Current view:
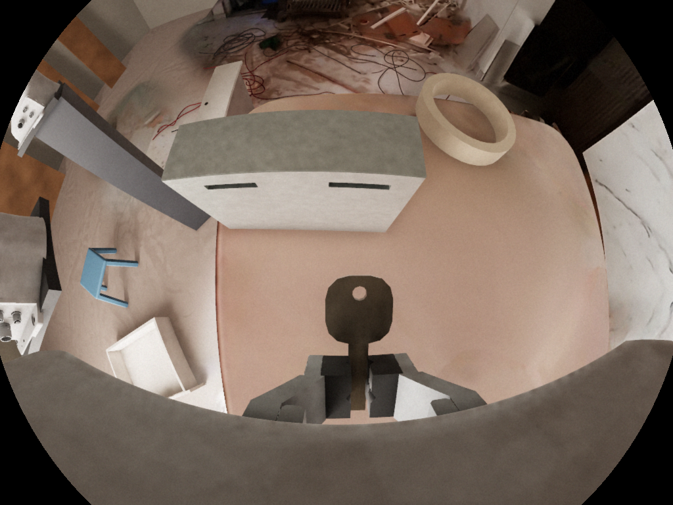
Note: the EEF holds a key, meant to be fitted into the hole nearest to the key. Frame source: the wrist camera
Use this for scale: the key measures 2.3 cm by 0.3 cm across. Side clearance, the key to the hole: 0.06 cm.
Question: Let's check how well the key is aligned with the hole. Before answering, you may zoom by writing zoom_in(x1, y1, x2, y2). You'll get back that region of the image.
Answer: zoom_in(190, 90, 600, 500)
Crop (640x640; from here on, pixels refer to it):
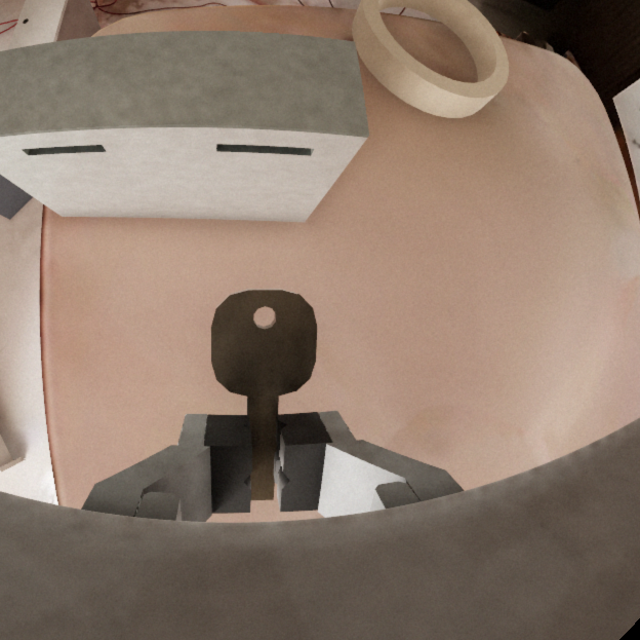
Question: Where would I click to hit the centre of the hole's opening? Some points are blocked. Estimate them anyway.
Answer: (265, 149)
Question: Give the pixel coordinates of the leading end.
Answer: (264, 289)
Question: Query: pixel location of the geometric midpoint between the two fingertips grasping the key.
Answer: (260, 437)
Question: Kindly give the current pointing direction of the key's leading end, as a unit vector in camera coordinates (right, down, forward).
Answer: [0.00, -1.00, -0.01]
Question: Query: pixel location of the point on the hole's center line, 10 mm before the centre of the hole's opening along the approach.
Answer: (265, 186)
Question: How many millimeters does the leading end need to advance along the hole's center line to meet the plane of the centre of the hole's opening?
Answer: 35 mm
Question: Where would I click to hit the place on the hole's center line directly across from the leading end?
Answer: (263, 290)
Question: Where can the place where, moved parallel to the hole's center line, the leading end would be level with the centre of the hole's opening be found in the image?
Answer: (265, 141)
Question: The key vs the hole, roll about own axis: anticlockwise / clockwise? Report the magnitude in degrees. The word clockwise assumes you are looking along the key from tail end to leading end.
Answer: 1° anticlockwise
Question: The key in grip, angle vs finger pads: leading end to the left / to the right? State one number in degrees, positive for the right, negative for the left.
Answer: 0
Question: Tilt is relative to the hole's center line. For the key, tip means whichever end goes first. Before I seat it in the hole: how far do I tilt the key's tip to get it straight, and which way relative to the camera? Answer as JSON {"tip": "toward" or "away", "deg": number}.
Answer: {"tip": "away", "deg": 11}
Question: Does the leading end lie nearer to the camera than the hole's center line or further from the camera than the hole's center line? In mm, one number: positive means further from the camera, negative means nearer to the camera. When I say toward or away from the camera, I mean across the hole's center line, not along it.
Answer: -4
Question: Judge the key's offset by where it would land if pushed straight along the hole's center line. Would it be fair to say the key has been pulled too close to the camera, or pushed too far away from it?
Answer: pulled
